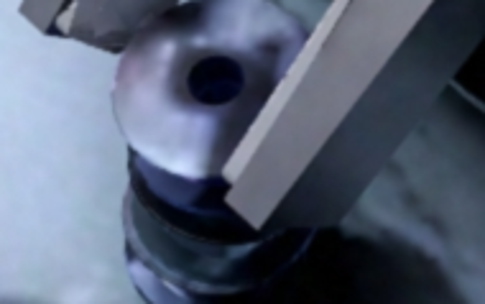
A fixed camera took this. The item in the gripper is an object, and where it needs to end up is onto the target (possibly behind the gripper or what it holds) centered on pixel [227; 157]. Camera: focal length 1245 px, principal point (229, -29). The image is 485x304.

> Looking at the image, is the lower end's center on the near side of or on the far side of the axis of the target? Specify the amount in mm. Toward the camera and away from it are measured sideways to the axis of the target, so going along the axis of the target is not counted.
far side, 0.5 mm

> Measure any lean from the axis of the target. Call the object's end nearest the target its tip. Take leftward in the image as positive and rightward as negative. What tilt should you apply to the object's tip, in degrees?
8°

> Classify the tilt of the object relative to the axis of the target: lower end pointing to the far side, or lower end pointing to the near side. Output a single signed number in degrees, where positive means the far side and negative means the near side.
7

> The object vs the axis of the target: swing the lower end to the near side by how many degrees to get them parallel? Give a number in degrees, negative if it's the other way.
7

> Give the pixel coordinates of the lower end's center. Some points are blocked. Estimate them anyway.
(227, 124)

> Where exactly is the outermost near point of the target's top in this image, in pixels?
(223, 244)

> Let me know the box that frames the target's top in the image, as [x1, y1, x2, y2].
[128, 80, 326, 242]

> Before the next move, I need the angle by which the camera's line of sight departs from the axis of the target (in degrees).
36°

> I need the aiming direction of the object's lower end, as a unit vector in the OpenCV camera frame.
[0.12, 0.60, 0.79]

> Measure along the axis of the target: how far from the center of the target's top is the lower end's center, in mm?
5.4 mm

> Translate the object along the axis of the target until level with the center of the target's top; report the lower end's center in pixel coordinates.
(225, 153)
